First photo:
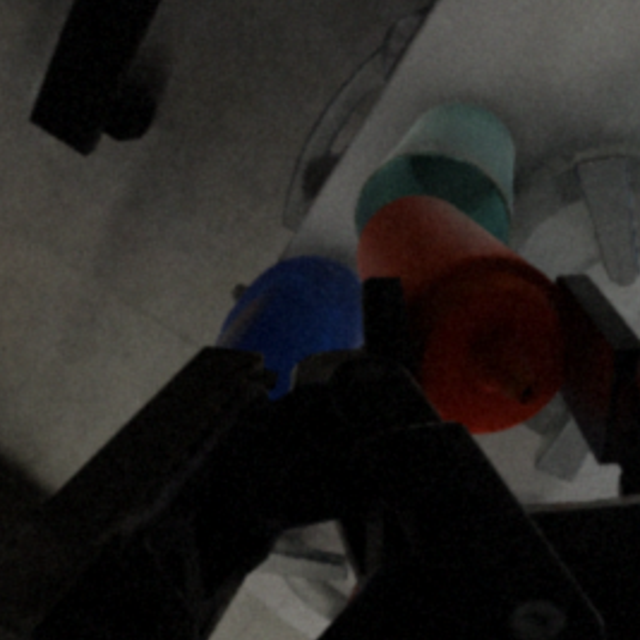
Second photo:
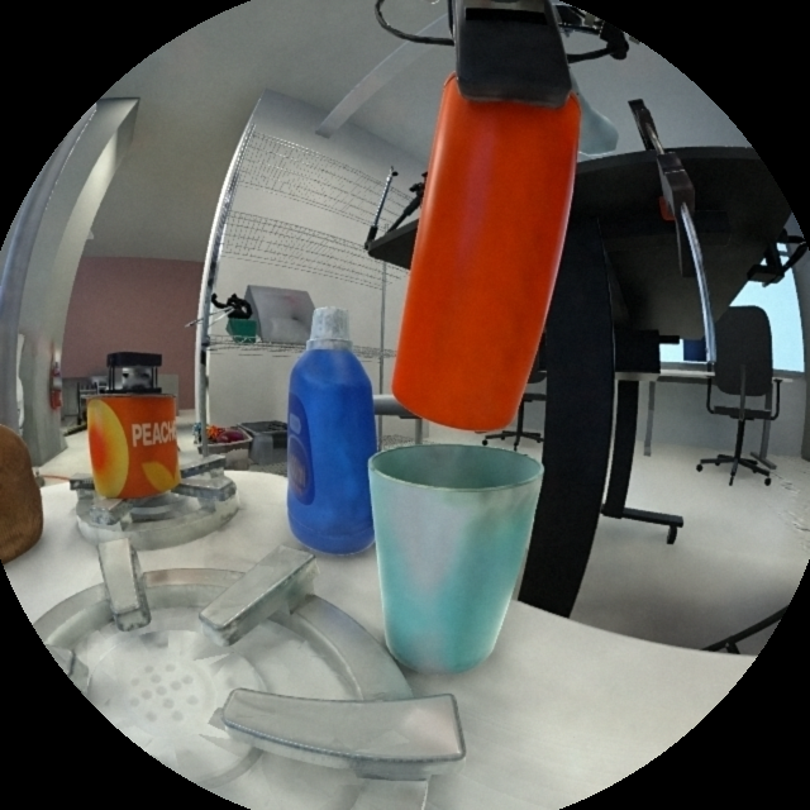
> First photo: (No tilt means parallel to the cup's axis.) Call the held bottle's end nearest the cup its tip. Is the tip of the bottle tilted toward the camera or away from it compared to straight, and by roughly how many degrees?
Away from the camera, 20°
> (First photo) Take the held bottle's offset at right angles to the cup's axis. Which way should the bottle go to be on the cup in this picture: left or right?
right
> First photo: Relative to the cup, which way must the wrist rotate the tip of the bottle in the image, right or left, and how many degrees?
Right, 13 degrees
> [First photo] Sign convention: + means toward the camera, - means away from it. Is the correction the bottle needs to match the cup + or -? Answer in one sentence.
The correction is +.
